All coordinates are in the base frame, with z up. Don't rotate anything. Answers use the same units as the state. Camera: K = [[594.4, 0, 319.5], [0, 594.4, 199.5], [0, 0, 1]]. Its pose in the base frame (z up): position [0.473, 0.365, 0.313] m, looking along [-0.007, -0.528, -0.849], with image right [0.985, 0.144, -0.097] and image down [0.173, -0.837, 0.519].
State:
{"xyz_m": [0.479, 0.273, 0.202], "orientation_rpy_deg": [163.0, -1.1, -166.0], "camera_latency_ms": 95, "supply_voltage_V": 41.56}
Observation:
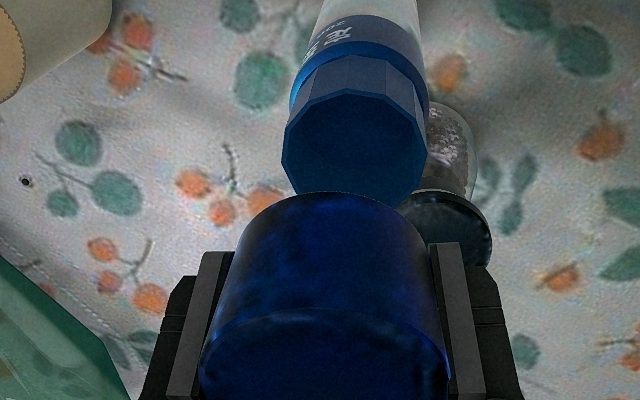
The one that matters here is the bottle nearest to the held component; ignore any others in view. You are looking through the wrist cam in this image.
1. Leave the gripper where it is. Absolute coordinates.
[0.479, 0.273, 0.202]

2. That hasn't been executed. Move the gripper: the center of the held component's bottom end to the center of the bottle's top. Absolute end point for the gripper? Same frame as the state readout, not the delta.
[0.481, 0.284, 0.165]
